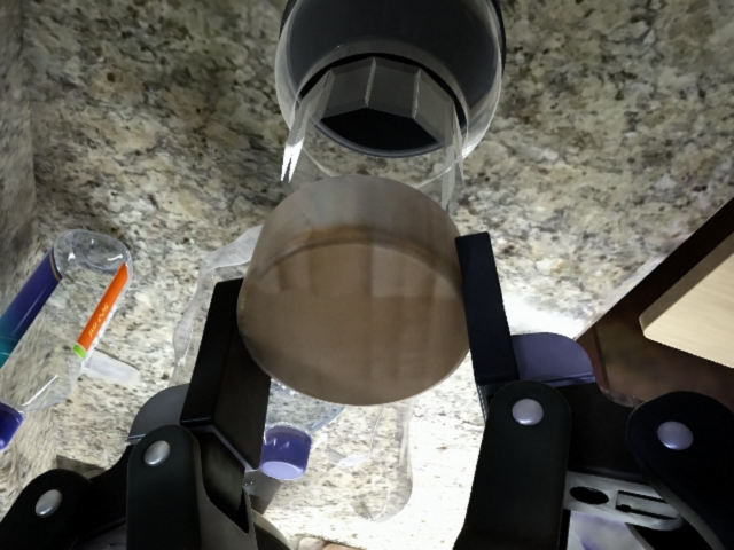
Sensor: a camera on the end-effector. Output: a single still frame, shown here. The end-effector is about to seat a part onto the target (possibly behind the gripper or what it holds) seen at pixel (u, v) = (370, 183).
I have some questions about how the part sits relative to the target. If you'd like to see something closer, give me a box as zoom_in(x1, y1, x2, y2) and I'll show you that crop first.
zoom_in(200, 0, 630, 430)
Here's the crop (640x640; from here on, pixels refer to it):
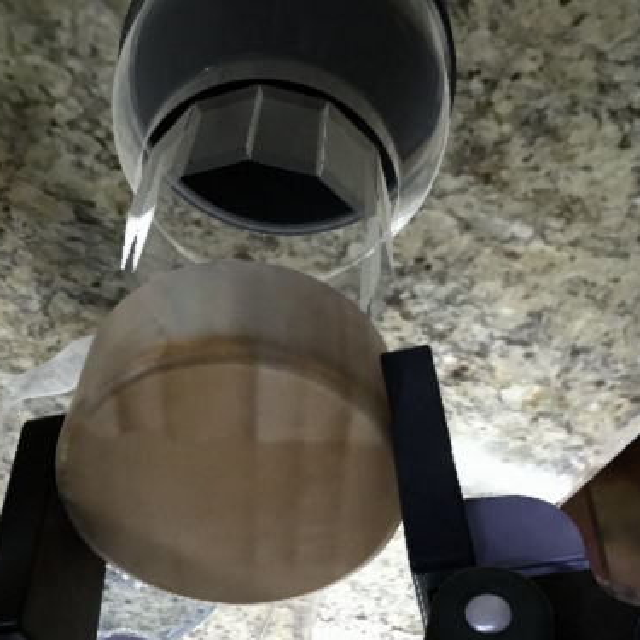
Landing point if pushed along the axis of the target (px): [248, 339]
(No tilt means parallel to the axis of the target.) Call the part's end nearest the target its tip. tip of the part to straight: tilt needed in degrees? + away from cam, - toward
-7°
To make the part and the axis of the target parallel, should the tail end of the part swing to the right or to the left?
Left
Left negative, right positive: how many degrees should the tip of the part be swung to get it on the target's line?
2°
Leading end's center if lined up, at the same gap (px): [245, 329]
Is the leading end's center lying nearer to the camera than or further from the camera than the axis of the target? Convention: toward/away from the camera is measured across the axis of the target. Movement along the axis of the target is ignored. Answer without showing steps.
Further
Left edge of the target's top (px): [120, 252]
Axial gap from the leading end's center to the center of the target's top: 14.0 mm
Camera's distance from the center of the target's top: 13.5 cm
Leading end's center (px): [239, 396]
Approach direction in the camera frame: [0.10, -0.71, 0.70]
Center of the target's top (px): [254, 273]
